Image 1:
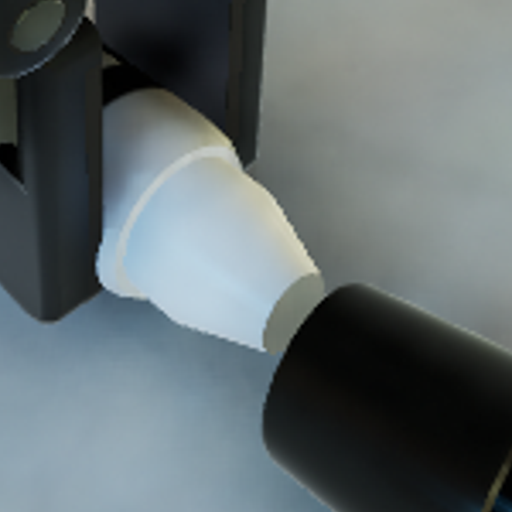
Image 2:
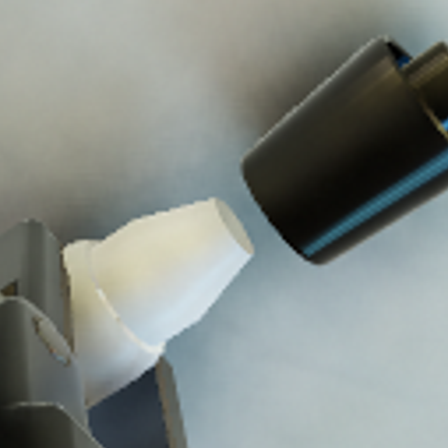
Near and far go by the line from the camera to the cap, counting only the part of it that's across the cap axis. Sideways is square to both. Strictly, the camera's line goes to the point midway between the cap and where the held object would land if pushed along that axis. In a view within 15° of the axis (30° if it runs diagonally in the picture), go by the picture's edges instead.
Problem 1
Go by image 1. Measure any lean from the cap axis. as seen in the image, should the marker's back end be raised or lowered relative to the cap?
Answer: it should be lowered.

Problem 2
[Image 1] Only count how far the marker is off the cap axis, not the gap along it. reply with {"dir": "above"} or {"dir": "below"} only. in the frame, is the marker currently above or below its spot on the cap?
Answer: {"dir": "above"}

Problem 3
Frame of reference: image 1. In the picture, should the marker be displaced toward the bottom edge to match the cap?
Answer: Yes
